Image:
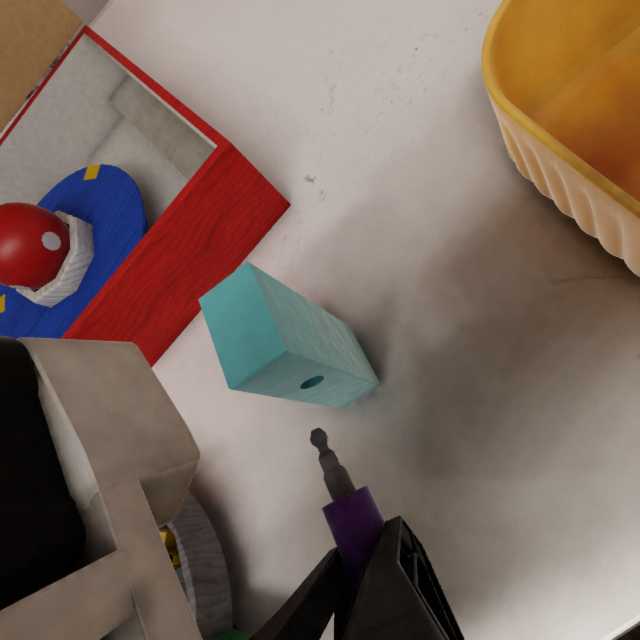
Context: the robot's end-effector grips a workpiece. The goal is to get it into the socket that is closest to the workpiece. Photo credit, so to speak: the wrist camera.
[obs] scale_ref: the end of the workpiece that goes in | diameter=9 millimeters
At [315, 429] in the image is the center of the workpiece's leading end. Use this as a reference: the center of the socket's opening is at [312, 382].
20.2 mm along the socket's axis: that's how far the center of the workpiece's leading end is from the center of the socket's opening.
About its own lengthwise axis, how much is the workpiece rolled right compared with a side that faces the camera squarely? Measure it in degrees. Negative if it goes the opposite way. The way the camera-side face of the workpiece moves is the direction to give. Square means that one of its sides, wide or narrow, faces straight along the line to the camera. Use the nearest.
-3
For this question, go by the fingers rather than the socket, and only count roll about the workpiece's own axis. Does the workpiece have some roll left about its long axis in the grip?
No
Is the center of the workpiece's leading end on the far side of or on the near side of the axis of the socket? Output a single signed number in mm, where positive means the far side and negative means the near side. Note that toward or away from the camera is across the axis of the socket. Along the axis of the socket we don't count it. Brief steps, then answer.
Leading end at [315, 429], socket at [312, 382]
Gap along the axis ≈ 20.2 mm
Pushed straight in, it lands at [295, 382]
Its miss has a component of 7.0 px to the near side
Scale that way ≈ 0.83 px/mm
Offset = 7.0 / 0.83 = 8.4 mm
Final answer: -8.4
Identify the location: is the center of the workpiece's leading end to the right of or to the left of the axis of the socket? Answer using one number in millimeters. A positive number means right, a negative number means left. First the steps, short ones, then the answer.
Leading end at [315, 429], socket at [312, 382]
Gap along the axis ≈ 20.2 mm
Pushed straight in, it lands at [295, 382]
Its miss has a component of 15.4 px left
Scale that way ≈ 2.49 px/mm
Offset = 15.4 / 2.49 = 6.2 mm
Final answer: -6.2
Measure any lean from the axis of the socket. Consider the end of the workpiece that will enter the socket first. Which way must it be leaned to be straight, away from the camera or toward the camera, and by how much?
Away from the camera, 3°
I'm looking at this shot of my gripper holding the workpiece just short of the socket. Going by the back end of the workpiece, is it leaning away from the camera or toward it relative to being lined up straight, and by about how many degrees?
Away from the camera, 3°
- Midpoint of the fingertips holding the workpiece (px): [374, 548]
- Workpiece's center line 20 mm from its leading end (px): [338, 482]
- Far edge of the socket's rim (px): [313, 386]
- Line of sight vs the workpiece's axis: 80 deg
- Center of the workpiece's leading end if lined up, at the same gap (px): [332, 427]
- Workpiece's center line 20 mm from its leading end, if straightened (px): [337, 482]
